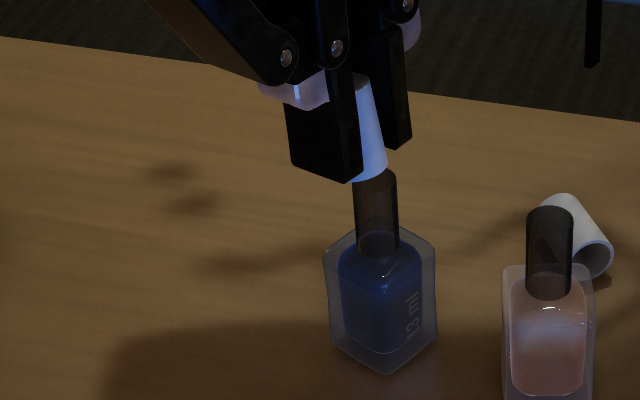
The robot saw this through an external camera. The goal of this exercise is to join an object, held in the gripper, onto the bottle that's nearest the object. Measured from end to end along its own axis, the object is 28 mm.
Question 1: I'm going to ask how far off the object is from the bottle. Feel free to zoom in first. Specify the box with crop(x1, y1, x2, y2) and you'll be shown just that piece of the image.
crop(300, 100, 420, 220)
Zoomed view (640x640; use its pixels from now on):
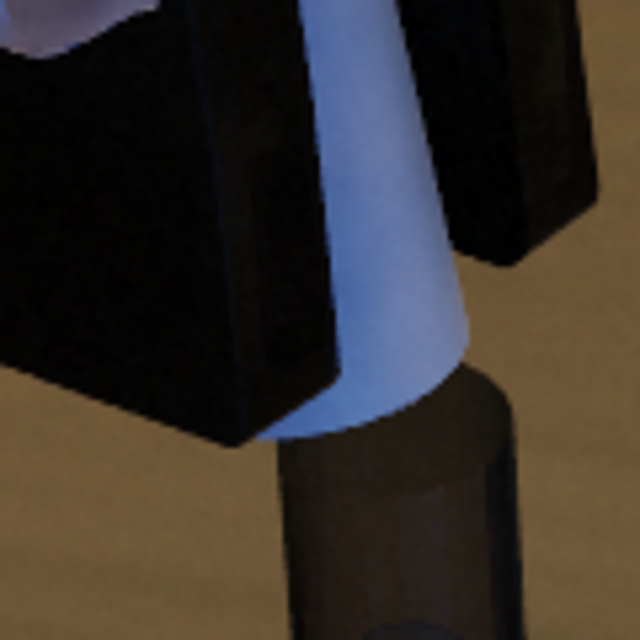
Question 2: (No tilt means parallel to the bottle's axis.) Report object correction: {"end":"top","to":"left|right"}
{"end":"top","to":"right"}
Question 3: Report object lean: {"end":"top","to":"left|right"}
{"end":"top","to":"left"}
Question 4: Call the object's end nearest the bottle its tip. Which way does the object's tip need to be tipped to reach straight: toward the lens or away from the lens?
Away from the lens, by 10°.
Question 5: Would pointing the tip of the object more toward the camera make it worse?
Yes
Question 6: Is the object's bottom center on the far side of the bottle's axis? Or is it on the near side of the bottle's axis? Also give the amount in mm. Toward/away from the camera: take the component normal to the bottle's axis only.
Near side, 0.2 mm
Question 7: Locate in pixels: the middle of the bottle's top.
(394, 422)
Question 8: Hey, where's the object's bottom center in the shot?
(316, 363)
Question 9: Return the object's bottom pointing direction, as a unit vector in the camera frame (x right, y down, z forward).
[0.21, 0.86, 0.46]
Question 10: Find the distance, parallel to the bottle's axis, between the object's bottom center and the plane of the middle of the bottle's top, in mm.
4.6 mm
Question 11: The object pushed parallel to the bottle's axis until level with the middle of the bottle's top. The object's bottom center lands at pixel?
(321, 429)
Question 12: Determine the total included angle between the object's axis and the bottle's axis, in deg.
13°
